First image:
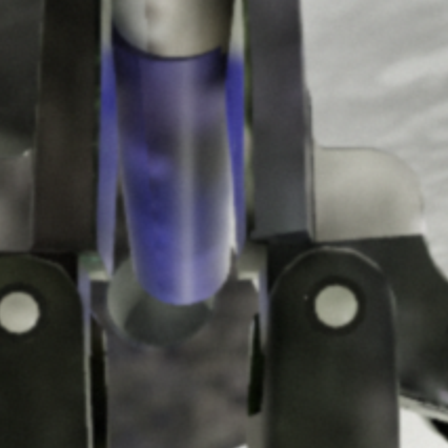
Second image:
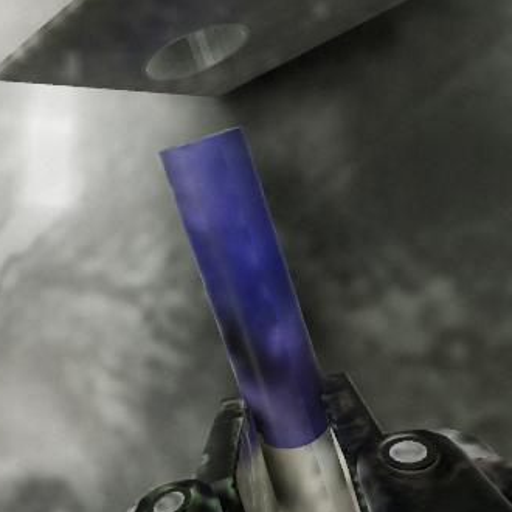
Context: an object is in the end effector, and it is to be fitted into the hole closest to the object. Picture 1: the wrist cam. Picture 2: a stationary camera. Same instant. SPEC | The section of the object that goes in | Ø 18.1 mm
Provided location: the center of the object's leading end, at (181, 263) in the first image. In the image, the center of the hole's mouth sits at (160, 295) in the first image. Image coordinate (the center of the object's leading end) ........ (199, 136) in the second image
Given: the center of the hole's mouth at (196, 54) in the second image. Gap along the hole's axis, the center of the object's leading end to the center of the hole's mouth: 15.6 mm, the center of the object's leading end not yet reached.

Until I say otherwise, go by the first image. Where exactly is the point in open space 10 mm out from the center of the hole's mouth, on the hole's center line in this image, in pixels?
(156, 278)
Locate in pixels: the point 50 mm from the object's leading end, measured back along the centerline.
(165, 81)
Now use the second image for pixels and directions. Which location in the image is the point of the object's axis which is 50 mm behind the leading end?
(278, 360)
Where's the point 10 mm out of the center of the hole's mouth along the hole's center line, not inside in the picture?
(212, 101)
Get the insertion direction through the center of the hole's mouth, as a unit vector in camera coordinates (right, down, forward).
[-0.34, -0.94, 0.06]
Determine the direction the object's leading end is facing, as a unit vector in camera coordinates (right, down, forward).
[-0.33, -0.94, -0.08]
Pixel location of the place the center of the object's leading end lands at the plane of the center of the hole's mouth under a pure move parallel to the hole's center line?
(173, 65)
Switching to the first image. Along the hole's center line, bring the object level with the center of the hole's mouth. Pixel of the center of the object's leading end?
(186, 291)
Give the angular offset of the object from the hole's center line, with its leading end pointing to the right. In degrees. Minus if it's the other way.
-3
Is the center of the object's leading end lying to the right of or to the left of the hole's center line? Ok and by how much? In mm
Right, 5.1 mm
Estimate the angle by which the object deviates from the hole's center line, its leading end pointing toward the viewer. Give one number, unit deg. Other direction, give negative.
+8
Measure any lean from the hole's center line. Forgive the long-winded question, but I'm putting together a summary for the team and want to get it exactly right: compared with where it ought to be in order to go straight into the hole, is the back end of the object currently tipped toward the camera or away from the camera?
Away
